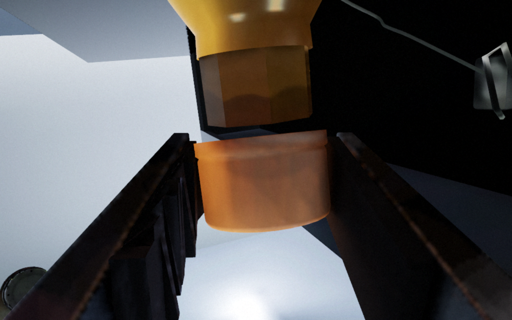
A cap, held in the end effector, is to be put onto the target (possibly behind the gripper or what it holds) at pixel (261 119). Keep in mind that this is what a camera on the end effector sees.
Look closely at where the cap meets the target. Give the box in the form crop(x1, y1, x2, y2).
crop(150, 30, 360, 240)
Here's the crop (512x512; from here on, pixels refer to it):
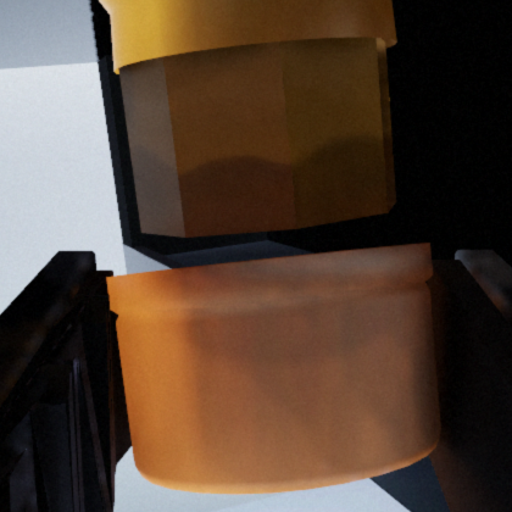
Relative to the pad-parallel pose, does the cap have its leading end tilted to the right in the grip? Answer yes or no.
no
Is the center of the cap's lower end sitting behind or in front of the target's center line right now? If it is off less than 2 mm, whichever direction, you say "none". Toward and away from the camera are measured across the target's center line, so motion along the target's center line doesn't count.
in front
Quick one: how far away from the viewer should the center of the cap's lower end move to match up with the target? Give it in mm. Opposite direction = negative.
3
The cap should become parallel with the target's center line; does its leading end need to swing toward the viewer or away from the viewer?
toward
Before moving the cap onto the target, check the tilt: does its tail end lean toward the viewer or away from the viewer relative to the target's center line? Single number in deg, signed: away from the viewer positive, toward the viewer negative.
-10
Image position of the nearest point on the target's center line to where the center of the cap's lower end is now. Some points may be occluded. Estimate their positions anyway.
(274, 255)
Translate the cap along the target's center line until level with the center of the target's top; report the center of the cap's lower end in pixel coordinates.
(263, 222)
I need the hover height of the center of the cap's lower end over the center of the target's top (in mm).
4 mm
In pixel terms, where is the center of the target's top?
(270, 218)
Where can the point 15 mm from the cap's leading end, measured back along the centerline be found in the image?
(283, 413)
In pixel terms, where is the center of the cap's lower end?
(267, 260)
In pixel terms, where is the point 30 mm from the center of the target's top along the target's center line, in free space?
(297, 495)
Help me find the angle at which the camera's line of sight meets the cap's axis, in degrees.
89°
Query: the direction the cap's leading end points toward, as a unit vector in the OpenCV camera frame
[-0.11, -0.99, -0.06]
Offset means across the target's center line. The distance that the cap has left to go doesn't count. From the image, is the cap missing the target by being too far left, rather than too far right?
Yes
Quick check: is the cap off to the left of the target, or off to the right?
It's off to the left.
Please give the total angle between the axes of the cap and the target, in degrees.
10°
